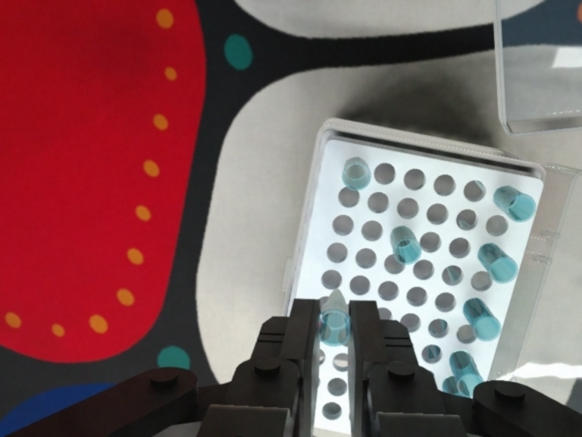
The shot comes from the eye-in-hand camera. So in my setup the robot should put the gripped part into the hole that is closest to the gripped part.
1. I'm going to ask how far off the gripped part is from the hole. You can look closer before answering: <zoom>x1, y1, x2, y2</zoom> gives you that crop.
<zoom>280, 240, 380, 340</zoom>
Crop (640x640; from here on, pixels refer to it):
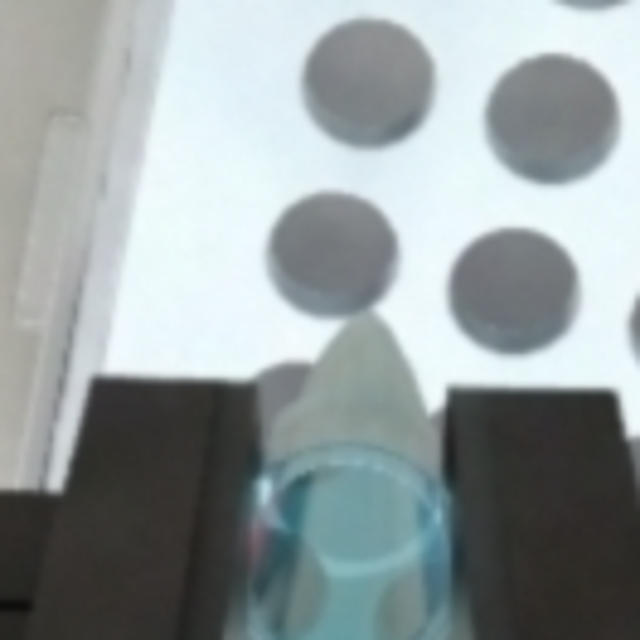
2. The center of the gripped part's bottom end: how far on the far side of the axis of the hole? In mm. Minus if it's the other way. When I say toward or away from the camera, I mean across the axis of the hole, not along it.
3
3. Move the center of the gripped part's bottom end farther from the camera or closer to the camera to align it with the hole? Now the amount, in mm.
Closer, 3 mm
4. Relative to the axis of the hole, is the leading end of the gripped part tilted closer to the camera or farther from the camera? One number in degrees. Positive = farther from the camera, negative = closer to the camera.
12.9
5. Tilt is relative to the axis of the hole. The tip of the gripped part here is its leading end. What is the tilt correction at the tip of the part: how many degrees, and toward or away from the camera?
12.9° toward the camera
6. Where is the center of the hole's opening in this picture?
x=333, y=255
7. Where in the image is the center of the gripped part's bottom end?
x=367, y=322
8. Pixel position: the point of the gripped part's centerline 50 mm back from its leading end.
x=355, y=470
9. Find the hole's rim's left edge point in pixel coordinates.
x=266, y=253
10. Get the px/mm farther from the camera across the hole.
16.5
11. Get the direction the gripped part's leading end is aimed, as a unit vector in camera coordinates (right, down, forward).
[0.09, -0.01, 1.00]
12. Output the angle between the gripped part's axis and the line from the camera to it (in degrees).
7.4°
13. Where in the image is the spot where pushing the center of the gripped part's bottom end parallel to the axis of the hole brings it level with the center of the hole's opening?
x=367, y=301
